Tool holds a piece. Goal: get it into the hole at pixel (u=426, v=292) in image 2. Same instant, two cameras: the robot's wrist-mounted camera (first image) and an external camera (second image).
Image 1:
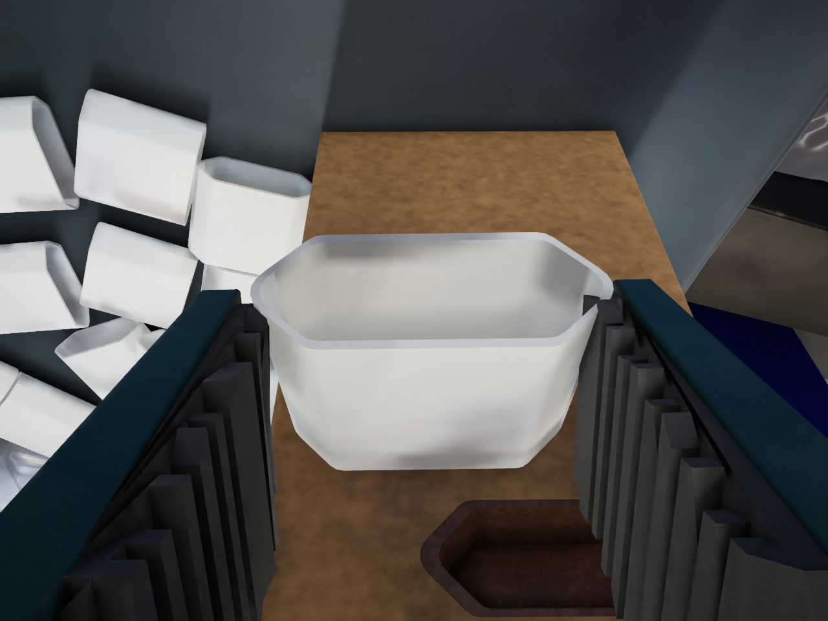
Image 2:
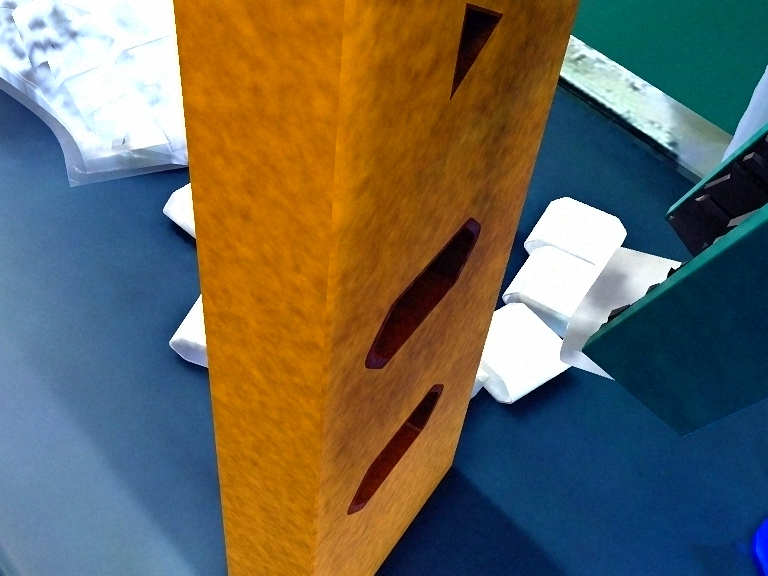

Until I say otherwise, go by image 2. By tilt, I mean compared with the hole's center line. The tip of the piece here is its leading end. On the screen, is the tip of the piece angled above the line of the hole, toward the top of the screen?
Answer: No
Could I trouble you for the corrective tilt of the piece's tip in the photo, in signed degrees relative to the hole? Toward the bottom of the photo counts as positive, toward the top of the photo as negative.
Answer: -10°
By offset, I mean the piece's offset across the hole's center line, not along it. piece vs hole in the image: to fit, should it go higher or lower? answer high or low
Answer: low
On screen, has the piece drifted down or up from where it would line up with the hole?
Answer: Up
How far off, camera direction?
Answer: 16.8 mm too far from the camera.
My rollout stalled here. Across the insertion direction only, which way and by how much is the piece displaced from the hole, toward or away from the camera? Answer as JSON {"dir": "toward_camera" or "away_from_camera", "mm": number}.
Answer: {"dir": "away_from_camera", "mm": 16.8}
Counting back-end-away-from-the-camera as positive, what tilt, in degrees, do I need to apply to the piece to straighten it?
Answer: 10 degrees
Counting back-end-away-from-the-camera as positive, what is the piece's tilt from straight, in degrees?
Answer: -10 degrees
